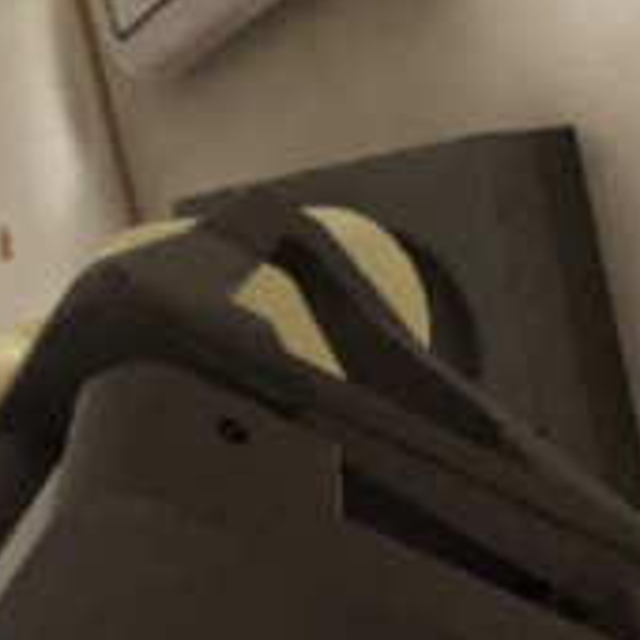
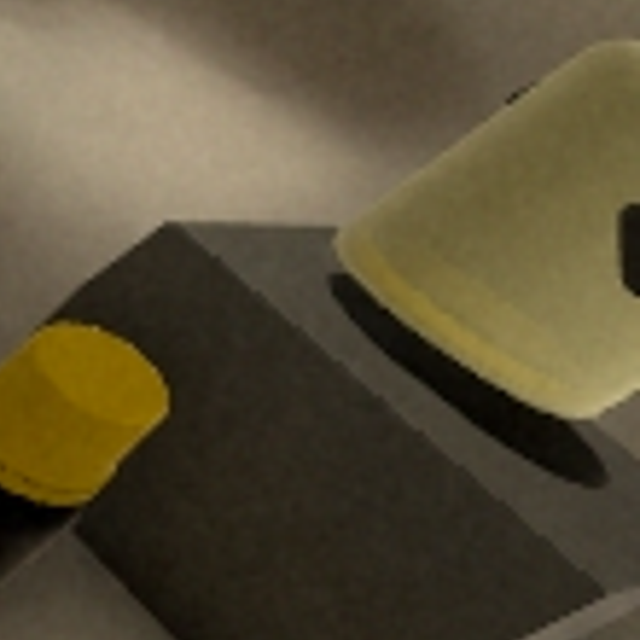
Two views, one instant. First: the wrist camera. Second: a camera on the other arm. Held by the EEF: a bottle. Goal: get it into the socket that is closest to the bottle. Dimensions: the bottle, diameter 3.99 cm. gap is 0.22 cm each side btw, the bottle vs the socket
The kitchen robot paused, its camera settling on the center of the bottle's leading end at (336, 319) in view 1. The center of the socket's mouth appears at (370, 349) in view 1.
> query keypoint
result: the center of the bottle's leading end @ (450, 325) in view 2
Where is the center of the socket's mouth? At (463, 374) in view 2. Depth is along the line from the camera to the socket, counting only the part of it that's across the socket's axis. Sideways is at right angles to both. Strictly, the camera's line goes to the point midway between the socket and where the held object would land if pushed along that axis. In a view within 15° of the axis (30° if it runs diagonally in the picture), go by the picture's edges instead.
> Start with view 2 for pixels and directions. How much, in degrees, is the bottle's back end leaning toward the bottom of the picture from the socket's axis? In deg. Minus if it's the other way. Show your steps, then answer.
Leading end at (450, 325)
20 mm back along its center line: (566, 247)
If it were straight, that would be at (569, 250)
The difference has a component of 3.8 px toward the top of the picture
At about 8.25 px/mm, that's 3.8 / 8.25 = 0.5 mm
Its back end leans asin(0.5 / 20) = 1° that way, so its leading end points toward the bottom of the picture
So: -1

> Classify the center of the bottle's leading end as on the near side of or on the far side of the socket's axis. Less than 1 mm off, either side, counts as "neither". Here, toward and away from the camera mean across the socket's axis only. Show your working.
View 2: leading end at (450, 325), socket at (463, 374)
View 1: leading end at (336, 319), socket at (370, 349)
Let g be the gap along the axis, d the offset away from view 2's camera, and s the offset downward in view 2
s ≈ -6.6 mm
In view 2 it looks 4.7 mm out along the axis: 0.97 g + 0.23 d = 4.7
In view 1 it looks 4.1 mm out along the axis: 0.56 g - 0.83 d + 0.03 s = 4.1
Solving: g = 5.2 mm, d = -1.6 mm
So: Near side
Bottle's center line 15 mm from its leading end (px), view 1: (287, 331)
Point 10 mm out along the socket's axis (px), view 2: (522, 338)
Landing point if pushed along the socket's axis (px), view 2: (420, 344)
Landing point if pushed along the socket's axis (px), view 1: (352, 315)
